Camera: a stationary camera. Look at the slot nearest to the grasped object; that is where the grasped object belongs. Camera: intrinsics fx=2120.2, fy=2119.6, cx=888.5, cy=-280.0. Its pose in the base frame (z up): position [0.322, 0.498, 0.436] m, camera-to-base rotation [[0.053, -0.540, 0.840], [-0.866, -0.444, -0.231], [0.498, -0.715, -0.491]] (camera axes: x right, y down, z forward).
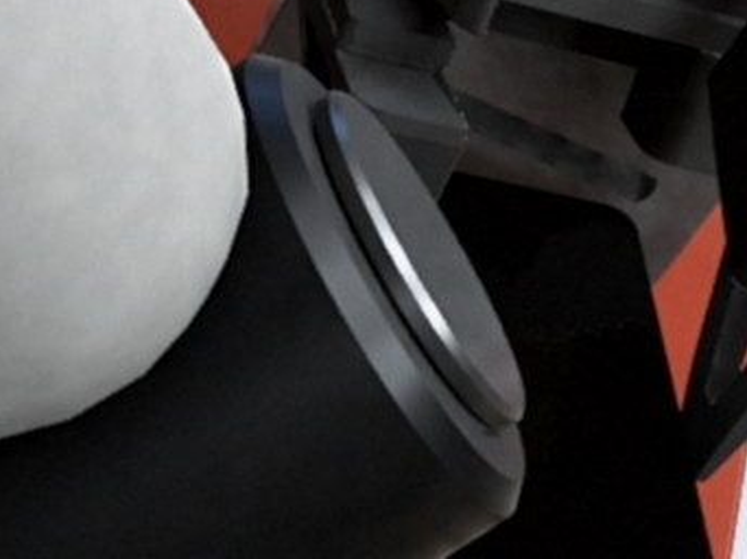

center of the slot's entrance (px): [495, 124]
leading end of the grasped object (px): [473, 183]
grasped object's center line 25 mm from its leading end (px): [484, 265]

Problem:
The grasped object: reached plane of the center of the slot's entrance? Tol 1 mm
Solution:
no
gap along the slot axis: 17.5 mm
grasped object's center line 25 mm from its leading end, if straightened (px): [447, 268]
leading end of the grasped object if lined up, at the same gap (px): [478, 179]
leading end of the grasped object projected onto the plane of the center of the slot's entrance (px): [489, 128]

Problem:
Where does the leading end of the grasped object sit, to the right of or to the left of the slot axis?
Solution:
left

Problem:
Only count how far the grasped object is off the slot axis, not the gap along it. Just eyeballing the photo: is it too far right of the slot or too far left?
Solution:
It's too far left.

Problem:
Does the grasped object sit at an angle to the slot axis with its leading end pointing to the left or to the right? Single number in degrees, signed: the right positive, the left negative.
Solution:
-17

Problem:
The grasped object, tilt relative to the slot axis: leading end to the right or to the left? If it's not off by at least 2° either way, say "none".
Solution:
left

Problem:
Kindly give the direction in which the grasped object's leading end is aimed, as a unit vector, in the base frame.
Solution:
[0.95, 0.26, -0.16]

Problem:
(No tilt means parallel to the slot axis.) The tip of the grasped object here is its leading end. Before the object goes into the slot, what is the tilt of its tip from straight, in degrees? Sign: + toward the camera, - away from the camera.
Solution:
-6°

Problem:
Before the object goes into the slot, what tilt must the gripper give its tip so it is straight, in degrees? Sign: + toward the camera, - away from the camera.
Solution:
+6°

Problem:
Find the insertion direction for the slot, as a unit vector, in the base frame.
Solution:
[1.00, 0.00, 0.00]

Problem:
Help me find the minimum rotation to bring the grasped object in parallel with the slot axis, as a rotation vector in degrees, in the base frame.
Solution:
[0, -10, -15]

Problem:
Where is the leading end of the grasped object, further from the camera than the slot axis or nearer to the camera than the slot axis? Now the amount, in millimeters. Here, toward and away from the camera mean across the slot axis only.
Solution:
1.8 mm further

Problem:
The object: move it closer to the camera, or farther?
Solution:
Closer
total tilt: 18°
